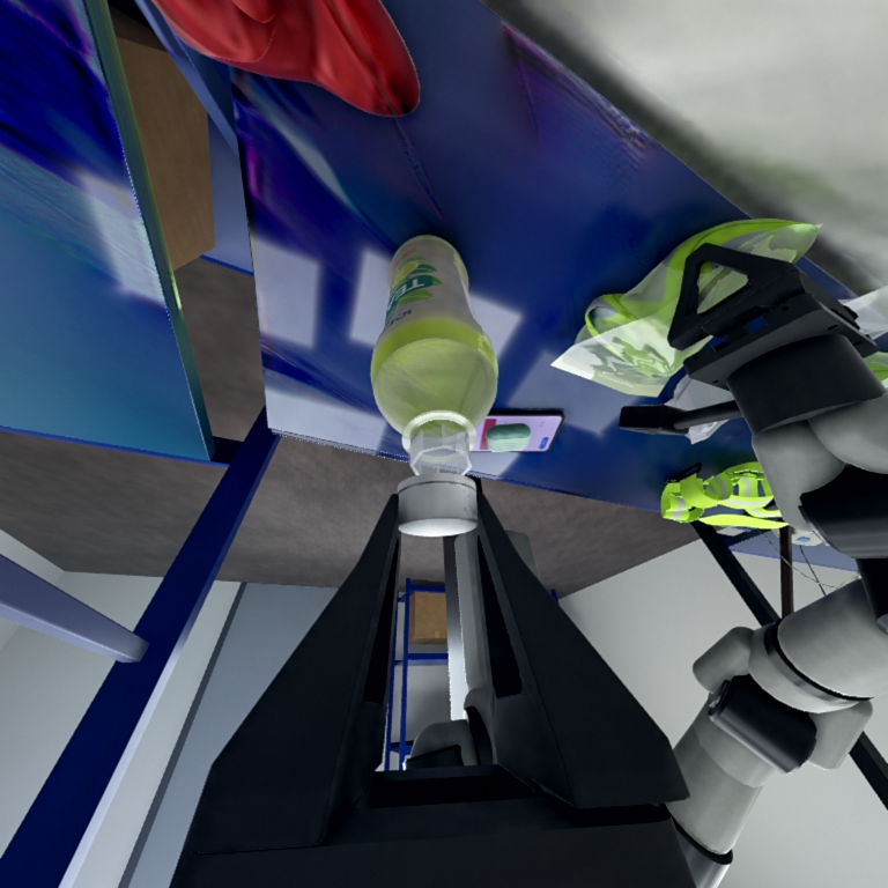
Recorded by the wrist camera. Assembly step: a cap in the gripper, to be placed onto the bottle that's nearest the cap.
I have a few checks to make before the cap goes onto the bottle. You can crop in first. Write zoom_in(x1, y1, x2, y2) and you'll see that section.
zoom_in(360, 400, 500, 540)
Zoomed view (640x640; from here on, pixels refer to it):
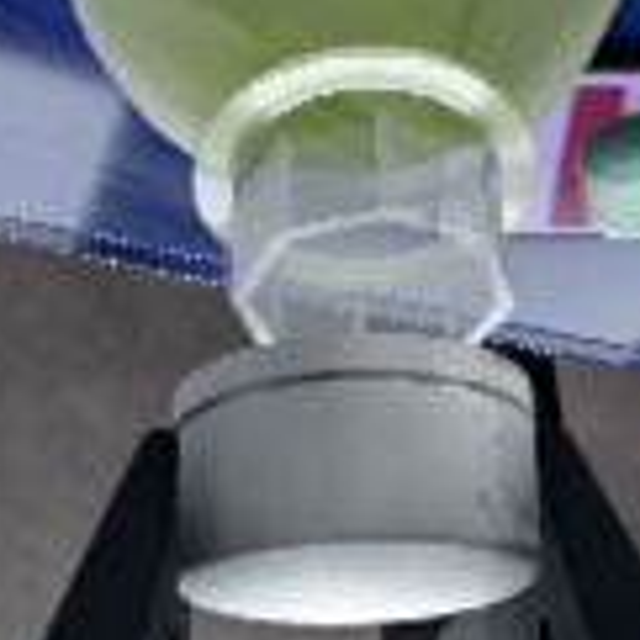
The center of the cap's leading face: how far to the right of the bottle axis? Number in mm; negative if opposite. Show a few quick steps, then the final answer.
Leading end at (353, 402), bottle at (373, 301)
Gap along the axis ≈ 5.6 mm
Pushed straight on, it lands at (351, 349)
Its miss has a component of 23.5 px to the left
Scale that way ≈ 11.31 px/mm
Offset = 23.5 / 11.31 = 2.1 mm
Answer: -2.1
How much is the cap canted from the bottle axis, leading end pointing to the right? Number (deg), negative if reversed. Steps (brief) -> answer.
Leading end at (353, 402)
10 mm back along its center line: (357, 515)
If it were straight, that would be at (357, 504)
The difference has a component of 1.1 px to the left
At about 12.05 px/mm, that's 1.1 / 12.05 = 0.1 mm
Its back end leans asin(0.1 / 10) = 1° that way, so its leading end points to the right
Answer: 1
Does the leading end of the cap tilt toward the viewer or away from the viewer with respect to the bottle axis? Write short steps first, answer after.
If it were straight, the cap would be seen about 56° from end-on
It's seen about 70° from end-on
Its back end leans 70 - 56 = 14° away from the viewer, so its leading end points toward the viewer
Answer: toward
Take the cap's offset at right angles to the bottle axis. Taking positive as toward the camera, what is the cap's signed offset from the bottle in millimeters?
-6.9 mm
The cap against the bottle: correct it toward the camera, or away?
toward the camera
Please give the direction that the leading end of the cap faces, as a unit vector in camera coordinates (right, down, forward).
[-0.04, -0.88, 0.48]
